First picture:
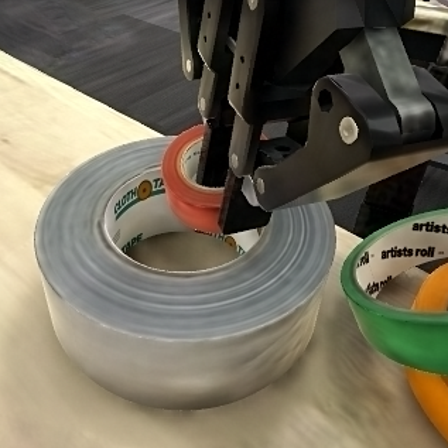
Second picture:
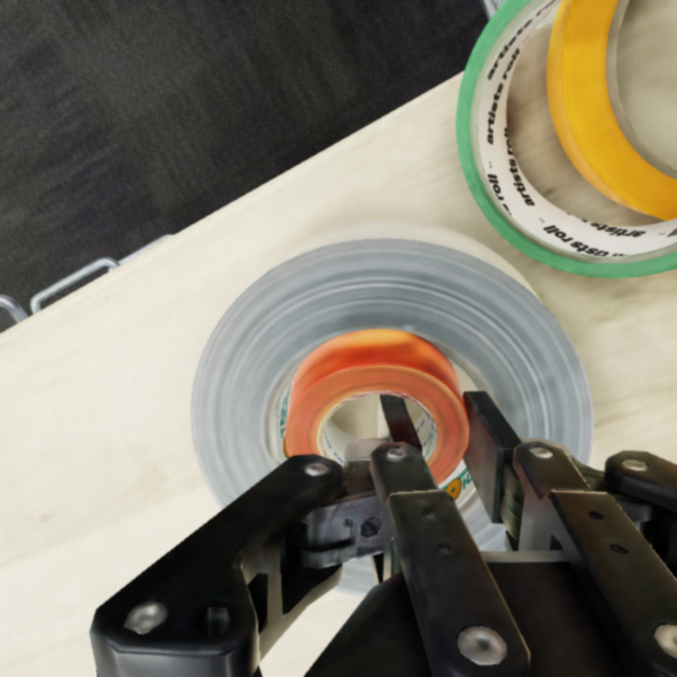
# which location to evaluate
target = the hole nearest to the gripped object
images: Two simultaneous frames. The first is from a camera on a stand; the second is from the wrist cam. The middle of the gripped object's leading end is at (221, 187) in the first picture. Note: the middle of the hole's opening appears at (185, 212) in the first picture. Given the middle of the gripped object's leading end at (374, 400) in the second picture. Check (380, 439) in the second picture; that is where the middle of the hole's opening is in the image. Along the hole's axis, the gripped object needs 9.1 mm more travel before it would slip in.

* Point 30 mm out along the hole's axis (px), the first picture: (185, 161)
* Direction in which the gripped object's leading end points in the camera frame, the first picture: [0.14, 0.67, 0.73]
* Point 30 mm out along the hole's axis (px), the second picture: (373, 490)
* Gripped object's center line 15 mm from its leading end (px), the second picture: (378, 431)
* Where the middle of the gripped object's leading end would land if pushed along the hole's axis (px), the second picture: (376, 388)
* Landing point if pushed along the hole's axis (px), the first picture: (220, 201)
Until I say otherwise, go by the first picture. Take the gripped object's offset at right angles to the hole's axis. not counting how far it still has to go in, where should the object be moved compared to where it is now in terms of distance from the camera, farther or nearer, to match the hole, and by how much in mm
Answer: nearer, 8.8 mm
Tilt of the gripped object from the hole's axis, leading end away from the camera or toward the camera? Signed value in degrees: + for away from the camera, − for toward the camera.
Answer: +12
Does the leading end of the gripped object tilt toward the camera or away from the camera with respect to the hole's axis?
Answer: Away
